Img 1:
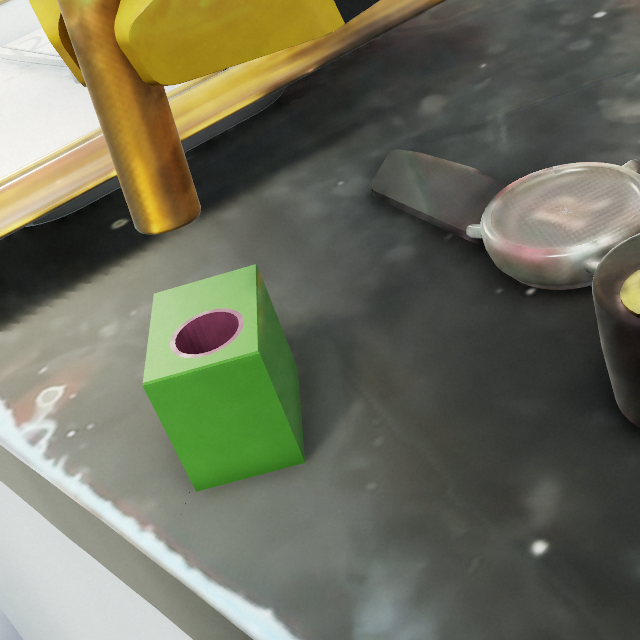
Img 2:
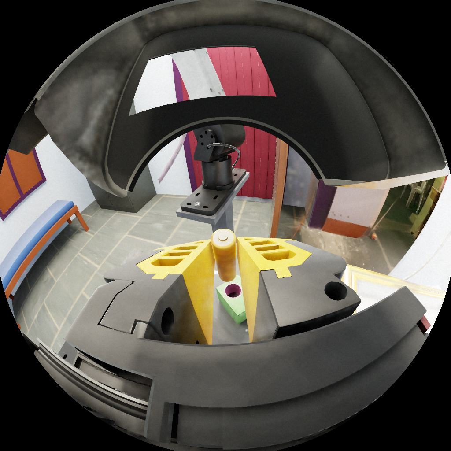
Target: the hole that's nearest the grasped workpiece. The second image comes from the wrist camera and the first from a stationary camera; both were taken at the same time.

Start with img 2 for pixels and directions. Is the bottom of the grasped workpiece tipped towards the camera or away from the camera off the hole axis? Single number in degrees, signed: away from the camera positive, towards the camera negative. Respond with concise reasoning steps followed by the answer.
If it were straight, the grasped workpiece would be seen about 32° from end-on
It's seen about 25° from end-on
Its back end leans 32 - 25 = 7° towards the camera, so its bottom points away from the camera
Final answer: 7

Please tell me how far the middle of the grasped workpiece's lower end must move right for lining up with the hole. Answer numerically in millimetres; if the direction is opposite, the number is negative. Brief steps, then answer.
Bottom at [227, 274], hole at [233, 290]
Gap along the axis ≈ 30.5 mm
Pushed straight in, it lands at [229, 290]
Its miss has a component of 3.7 px left
Scale that way ≈ 1.04 px/mm
Offset = 3.7 / 1.04 = 3.6 mm
Final answer: 3.6

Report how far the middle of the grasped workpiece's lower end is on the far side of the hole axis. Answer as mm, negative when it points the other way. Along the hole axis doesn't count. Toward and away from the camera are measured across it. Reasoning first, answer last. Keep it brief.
Img 2: bottom at [227, 274], hole at [233, 290]
Img 1: bottom at [169, 220], hole at [206, 332]
Let g be the gap along the axis, d the offset away from img 2's camera, and s the offset to the right in img 2
s ≈ -3.6 mm
In img 2 it looks 13.6 mm out along the axis: 0.44 g + 0.9 d + 0.02 s = 13.6
In img 1 it looks 24.3 mm out along the axis: 0.85 g - 0.37 d + 0.38 s = 24.3
Solving: g = 30.4 mm, d = 0.4 mm
Final answer: 0.4

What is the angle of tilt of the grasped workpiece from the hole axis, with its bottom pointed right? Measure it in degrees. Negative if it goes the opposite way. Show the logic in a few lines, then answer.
Bottom at [227, 274]
50 mm back along its center line: [222, 236]
If it were straight, that would be at [222, 228]
The difference has a component of 0.1 px left
At about 1.77 px/mm, that's 0.1 / 1.77 = 0.1 mm
Its back end leans asin(0.1 / 50) = 0° that way
Final answer: 0
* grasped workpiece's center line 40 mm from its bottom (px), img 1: [107, 29]
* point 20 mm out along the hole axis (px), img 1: [174, 260]
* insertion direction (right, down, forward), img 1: [0.28, 0.78, 0.56]
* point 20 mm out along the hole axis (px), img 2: [232, 280]
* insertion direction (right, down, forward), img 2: [0.07, 0.76, 0.65]
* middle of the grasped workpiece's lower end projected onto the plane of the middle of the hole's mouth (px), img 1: [218, 334]
